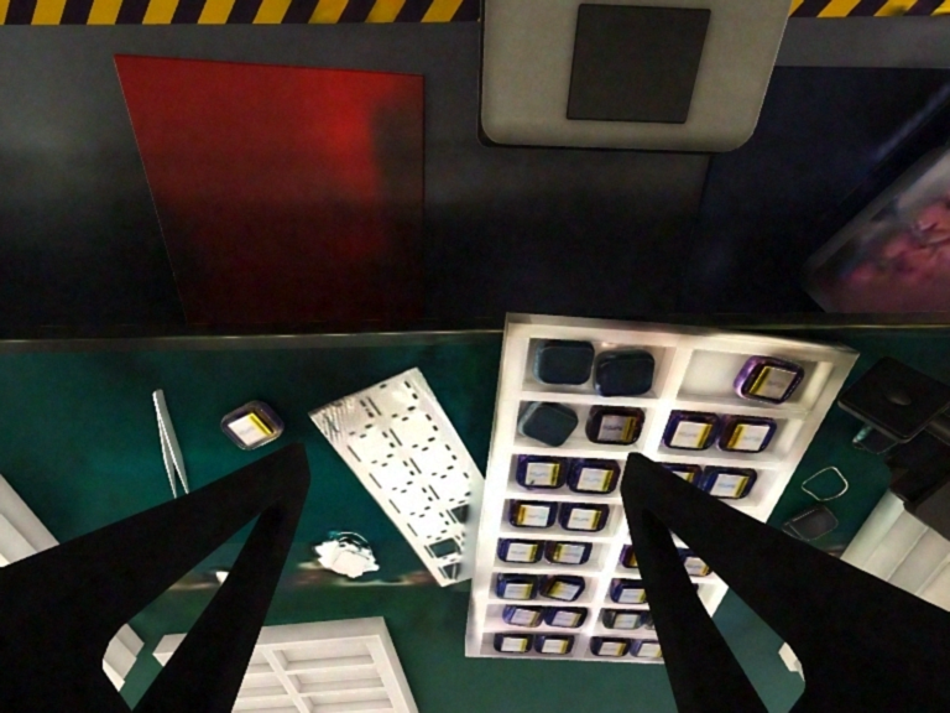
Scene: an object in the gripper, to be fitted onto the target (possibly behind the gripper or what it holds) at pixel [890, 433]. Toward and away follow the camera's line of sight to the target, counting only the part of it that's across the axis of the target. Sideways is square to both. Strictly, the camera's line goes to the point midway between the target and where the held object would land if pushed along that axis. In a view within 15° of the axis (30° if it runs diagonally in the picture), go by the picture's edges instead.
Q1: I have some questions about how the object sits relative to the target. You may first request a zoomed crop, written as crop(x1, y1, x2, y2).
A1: crop(800, 360, 950, 510)
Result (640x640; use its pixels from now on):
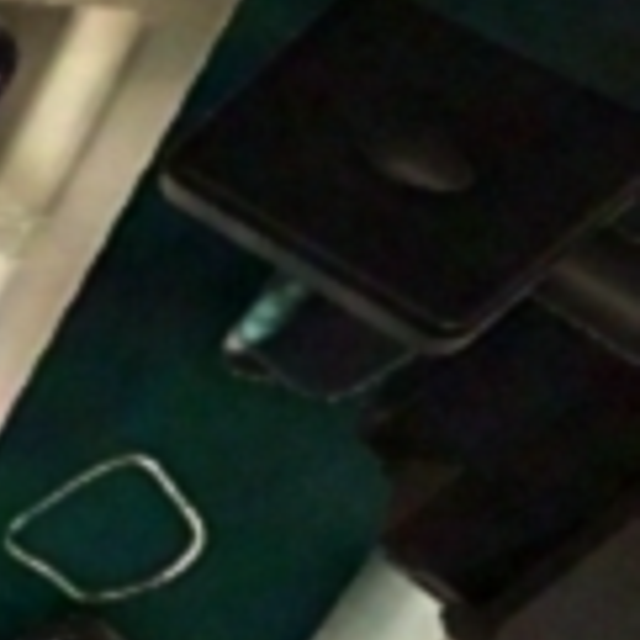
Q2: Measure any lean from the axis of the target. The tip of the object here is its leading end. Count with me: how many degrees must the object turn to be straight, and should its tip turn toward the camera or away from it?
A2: 7.1 degrees, toward the camera.
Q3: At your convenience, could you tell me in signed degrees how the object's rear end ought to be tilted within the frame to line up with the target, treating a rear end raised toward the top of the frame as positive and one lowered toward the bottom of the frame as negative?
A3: -7.2°
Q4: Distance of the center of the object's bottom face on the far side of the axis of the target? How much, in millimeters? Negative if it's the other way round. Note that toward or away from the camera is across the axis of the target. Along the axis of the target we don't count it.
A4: -6.5
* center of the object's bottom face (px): [494, 394]
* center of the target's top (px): [386, 312]
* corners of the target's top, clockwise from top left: [249, 336], [443, 204], [525, 288], [333, 413]
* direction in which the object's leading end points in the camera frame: [0.03, -0.29, 0.96]
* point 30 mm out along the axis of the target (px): [525, 405]
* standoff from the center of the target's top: 29.2 mm
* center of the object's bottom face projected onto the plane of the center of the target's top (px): [361, 304]
